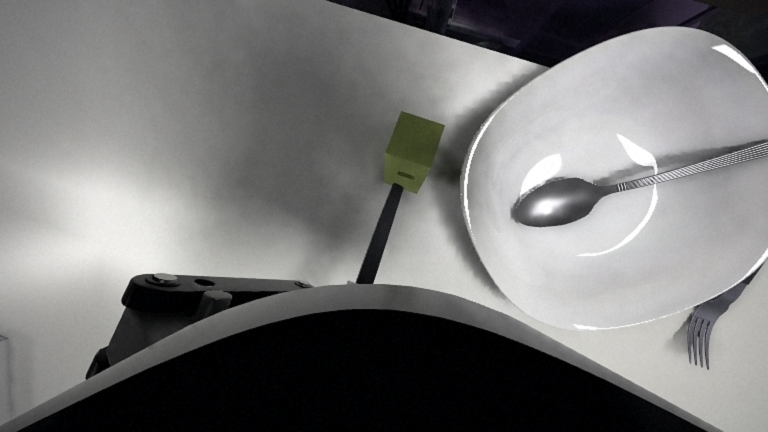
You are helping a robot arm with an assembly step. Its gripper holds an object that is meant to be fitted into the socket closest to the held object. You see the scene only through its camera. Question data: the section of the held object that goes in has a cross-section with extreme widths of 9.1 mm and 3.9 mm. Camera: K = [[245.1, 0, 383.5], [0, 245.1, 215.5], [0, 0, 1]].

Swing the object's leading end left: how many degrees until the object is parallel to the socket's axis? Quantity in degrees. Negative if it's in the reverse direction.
0
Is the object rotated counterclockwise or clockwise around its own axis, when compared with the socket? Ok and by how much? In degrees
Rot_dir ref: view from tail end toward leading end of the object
Can't tell exactly from this view: probably between 27° clockwise and 11° counterclockwise. A closer look or another angle would help.
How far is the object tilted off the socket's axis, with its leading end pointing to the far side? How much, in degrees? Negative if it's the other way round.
+5
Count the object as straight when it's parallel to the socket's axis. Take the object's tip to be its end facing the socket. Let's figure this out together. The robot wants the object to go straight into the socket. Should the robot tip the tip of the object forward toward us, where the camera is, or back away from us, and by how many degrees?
Forward toward us, 5 degrees.
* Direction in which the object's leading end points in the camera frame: [0.32, -0.90, 0.30]
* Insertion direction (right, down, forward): [0.33, -0.92, 0.21]
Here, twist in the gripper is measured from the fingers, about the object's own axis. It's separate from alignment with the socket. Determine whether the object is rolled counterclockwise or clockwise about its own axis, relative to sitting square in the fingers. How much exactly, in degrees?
Hard to tell from this view: probably between 37° clockwise and 1° counterclockwise. I'd look again from closer, or from another side.
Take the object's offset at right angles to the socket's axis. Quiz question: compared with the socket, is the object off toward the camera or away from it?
Toward it
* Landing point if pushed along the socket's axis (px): (403, 171)
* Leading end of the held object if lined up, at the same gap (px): (401, 188)
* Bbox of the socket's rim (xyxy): [397, 171, 414, 179]
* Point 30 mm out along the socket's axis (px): (393, 211)
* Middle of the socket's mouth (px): (406, 175)
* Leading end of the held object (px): (398, 184)
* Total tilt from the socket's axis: 5°
